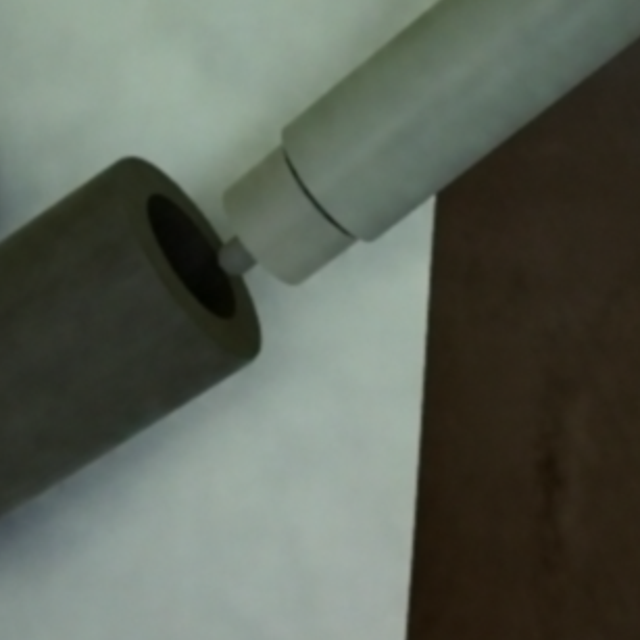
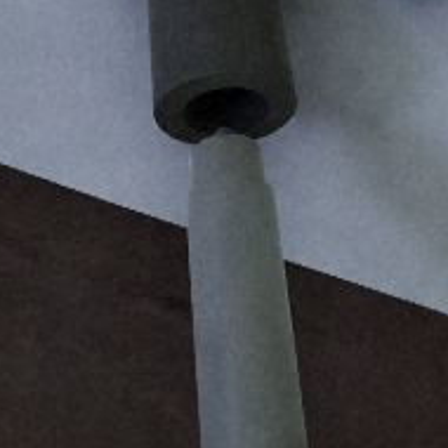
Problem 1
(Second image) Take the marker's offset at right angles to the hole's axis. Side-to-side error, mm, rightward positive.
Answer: -0.8 mm
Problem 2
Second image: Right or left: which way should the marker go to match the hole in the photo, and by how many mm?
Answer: Right, 0.8 mm
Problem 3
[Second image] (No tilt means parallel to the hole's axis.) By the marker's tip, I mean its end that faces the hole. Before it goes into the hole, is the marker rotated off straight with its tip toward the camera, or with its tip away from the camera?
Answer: It's rotated with its tip away from the camera.
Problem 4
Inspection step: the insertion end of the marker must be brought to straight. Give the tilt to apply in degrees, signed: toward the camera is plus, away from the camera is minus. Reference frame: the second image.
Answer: 8°
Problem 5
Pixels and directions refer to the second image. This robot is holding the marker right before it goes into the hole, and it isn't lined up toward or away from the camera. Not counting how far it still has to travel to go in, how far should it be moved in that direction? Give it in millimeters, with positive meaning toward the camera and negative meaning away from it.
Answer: +3.7 mm
